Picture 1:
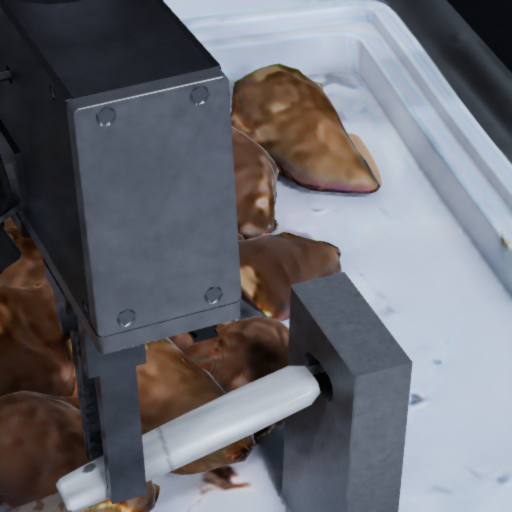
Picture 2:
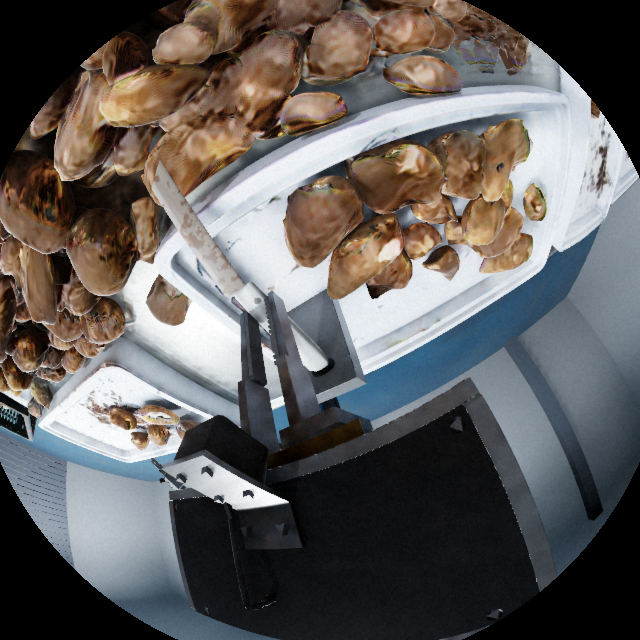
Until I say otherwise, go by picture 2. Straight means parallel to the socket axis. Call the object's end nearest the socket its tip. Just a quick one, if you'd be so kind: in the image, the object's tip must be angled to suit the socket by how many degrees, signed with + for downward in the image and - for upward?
-11°
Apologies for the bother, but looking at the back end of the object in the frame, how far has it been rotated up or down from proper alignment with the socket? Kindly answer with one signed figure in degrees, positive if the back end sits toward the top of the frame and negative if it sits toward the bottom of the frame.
+11°
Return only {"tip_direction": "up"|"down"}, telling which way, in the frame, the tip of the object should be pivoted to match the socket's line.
{"tip_direction": "up"}
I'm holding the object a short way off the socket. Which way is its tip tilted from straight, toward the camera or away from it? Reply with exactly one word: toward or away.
toward
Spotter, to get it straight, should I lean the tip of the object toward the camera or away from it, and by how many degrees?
Away from the camera, 11°
